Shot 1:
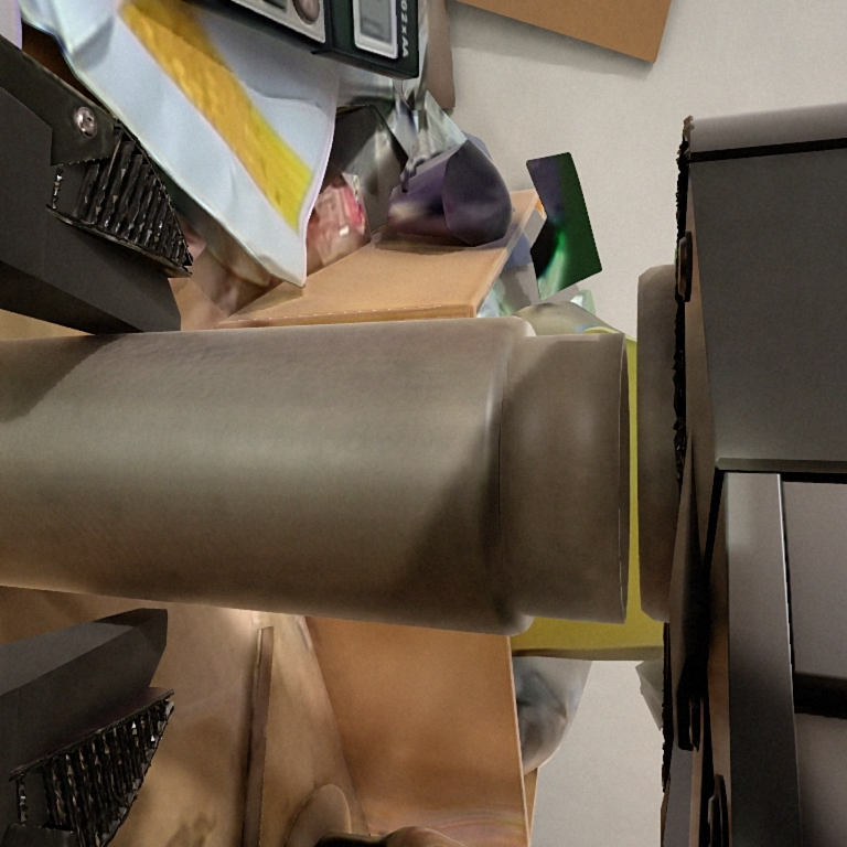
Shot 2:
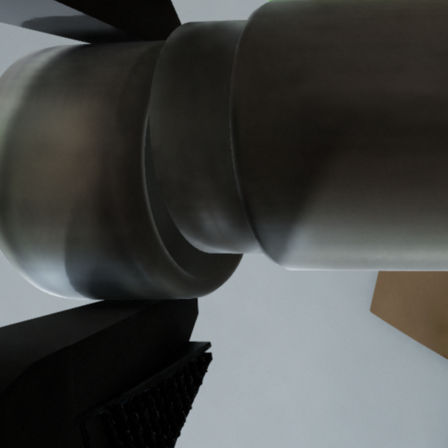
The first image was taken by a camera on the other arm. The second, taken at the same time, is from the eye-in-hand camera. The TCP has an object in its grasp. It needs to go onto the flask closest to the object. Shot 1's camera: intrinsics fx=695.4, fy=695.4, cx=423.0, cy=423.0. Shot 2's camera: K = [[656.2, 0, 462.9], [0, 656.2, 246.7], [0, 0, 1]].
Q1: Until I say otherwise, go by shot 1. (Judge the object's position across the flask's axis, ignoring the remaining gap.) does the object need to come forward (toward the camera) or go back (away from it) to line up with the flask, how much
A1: back, 3.9 mm

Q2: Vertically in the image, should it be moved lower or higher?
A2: Lower

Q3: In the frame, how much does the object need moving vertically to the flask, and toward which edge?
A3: 6.8 mm, toward the bottom edge
